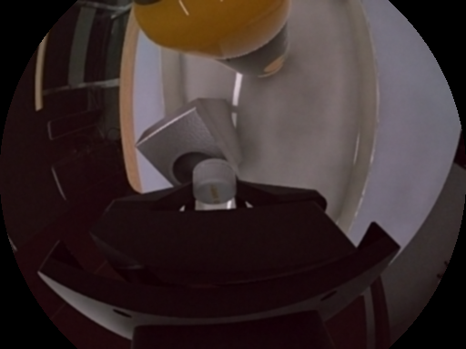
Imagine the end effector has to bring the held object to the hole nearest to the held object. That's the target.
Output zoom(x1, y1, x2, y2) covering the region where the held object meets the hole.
zoom(160, 120, 300, 260)
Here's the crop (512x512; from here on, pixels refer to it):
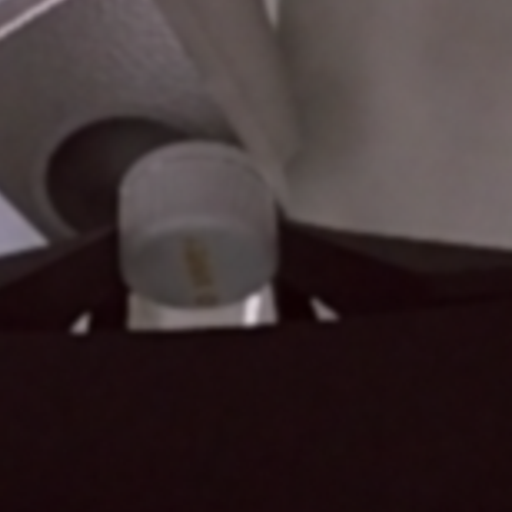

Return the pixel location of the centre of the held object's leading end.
(196, 195)

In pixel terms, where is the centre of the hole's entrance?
(130, 187)

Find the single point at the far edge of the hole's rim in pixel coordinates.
(134, 247)

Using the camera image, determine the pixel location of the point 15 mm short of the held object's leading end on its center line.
(199, 254)

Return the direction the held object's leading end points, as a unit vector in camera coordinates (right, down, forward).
[-0.11, -0.75, 0.65]

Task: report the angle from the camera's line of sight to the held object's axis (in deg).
49 degrees

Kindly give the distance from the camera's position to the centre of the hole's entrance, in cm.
12.4 cm

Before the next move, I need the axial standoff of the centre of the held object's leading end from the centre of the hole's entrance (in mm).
3.4 mm

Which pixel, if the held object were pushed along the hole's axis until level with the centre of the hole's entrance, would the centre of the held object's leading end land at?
(195, 184)

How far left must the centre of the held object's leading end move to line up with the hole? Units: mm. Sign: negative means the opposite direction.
13.8

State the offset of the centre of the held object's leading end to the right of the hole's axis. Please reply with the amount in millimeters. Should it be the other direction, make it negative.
13.8
